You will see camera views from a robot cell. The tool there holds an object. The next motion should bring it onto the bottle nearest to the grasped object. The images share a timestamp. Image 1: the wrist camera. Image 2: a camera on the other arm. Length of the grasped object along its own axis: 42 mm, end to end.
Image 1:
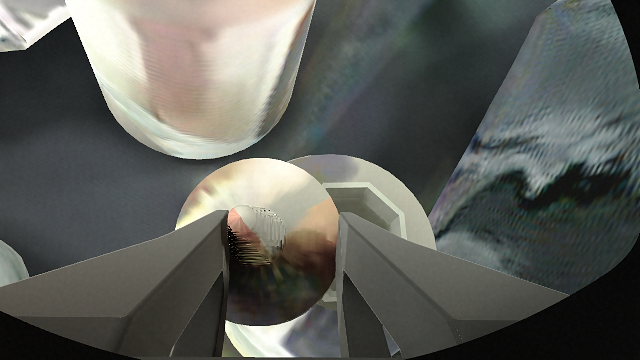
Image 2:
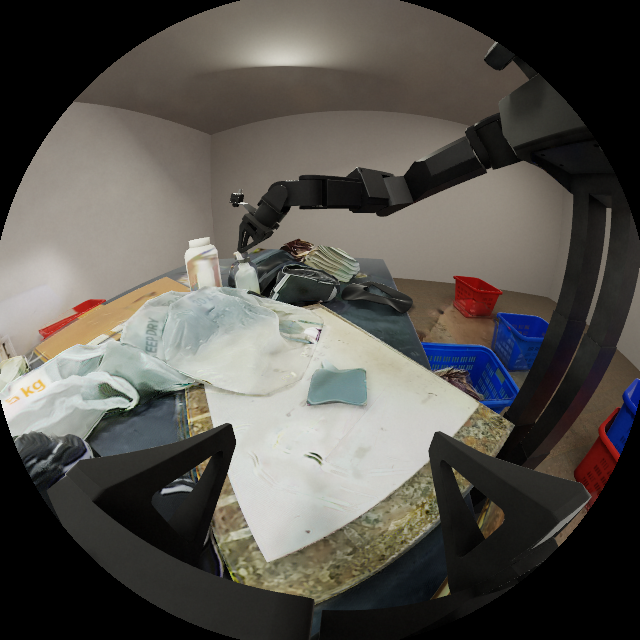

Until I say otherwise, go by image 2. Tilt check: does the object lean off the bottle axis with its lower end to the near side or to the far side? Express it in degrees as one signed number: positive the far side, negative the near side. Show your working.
If it were straight, the object would be seen about 81° from end-on
It's seen about 71° from end-on
Its rear end leans 81 - 71 = 10° to the near side, so its lower end points to the far side
Final answer: +10

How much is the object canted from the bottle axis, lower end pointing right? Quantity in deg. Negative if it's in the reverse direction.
+1

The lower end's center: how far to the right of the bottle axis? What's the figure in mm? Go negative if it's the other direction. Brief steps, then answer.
Lower end at [241, 257], bottle at [244, 257]
Gap along the axis ≈ 4.8 mm
Pushed straight on, it lands at [241, 259]
Its miss has a component of 2.8 px left
Scale that way ≈ 0.38 px/mm
Offset = 2.8 / 0.38 = 7.4 mm
Final answer: -7.4

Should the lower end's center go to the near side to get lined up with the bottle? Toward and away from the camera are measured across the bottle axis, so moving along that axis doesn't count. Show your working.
Image 2: lower end at [241, 257], bottle at [244, 257]
Image 1: lower end at [264, 246], bottle at [350, 237]
Let g be the gap along the axis, d the offset away from image 2's camera, and s the offset to the right in image 2
s ≈ -7.4 mm
In image 2 it looks 1.5 mm out along the axis: 0.99 g + 0.15 d = 1.5
In image 1 it looks -16.3 mm out along the axis: 0.29 g + 0.92 d - 0.27 s = -16.3
Solving: g = 4.8 mm, d = -21.4 mm
Final answer: No
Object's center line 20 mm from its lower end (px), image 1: [254, 234]
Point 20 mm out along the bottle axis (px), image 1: [369, 219]
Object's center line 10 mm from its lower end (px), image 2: [240, 254]
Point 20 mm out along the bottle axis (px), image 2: [243, 250]
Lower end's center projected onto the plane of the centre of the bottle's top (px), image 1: [262, 250]

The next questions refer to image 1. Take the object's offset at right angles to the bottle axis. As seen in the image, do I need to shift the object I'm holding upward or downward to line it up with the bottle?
upward
